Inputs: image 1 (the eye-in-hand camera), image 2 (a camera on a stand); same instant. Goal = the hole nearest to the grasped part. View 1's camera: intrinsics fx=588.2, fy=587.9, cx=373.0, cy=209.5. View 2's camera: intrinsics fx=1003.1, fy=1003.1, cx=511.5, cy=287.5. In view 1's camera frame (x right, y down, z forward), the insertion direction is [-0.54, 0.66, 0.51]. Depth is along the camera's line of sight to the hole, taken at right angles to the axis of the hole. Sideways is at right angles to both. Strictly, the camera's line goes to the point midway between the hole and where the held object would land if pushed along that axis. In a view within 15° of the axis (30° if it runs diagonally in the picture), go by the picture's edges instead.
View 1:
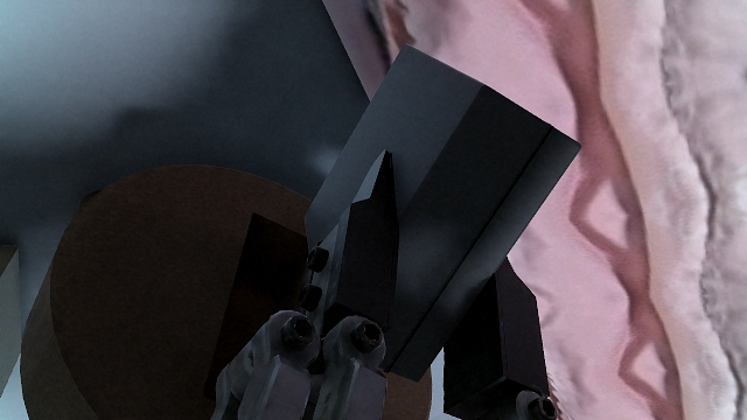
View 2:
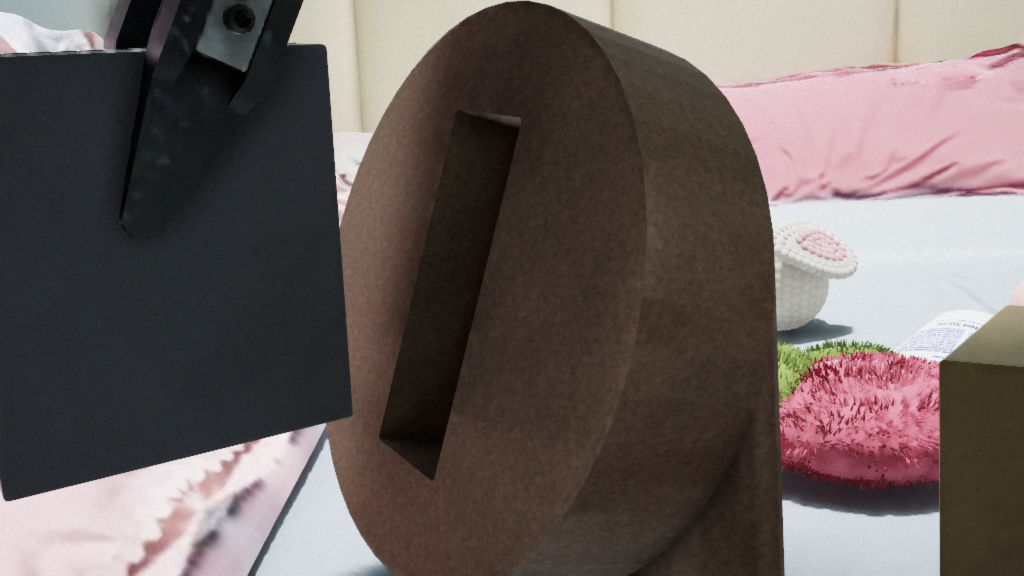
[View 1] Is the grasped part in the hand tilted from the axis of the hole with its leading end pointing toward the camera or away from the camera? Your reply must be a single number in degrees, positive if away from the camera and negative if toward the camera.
-16.5
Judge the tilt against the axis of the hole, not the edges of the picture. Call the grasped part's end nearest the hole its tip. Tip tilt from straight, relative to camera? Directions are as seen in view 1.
16.5° toward the camera.
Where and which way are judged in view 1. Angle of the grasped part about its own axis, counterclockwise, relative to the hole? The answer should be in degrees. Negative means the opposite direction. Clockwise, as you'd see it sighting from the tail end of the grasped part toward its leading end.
-0.2
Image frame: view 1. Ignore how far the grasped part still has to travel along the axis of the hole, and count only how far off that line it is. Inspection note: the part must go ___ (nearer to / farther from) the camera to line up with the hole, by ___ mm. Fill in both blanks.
Farther from, 0.6 mm
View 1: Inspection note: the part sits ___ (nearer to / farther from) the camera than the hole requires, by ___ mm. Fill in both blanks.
Nearer to, 0.6 mm
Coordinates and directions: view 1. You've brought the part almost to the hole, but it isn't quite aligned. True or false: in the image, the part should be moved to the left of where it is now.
True
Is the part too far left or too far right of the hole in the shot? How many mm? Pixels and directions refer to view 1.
Right, 15.3 mm
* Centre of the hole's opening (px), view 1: x=271, y=305
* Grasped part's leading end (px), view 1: x=350, y=286
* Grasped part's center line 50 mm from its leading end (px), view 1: x=437, y=146
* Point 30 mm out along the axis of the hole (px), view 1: x=316, y=248
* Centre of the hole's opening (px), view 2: x=445, y=288
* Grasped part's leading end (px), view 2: x=317, y=229
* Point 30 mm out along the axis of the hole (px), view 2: x=323, y=267
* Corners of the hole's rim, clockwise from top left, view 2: x=456, y=109, x=522, y=117, x=433, y=482, x=378, y=438
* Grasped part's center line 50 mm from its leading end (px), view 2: x=76, y=262
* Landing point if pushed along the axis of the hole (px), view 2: x=424, y=250
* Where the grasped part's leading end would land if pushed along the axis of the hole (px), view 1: x=306, y=336
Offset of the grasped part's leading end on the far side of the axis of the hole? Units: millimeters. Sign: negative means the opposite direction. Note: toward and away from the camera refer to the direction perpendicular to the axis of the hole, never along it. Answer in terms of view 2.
13.1
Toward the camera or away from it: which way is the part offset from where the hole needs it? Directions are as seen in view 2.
Away
